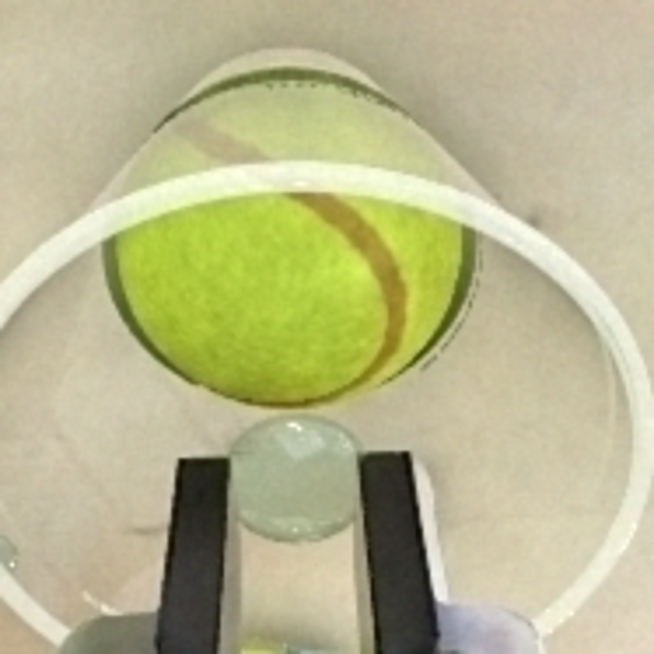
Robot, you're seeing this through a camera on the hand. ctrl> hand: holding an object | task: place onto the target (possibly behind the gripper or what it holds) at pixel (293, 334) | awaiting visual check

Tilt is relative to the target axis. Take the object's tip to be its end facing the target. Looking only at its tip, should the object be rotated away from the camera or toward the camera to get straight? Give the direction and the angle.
Toward the camera, 6°

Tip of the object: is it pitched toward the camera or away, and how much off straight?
Away, 6°

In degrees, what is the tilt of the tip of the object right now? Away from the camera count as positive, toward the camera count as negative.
+6°

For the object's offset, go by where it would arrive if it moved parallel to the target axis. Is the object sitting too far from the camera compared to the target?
Yes

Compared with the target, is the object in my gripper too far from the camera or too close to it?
It's too far from the camera.
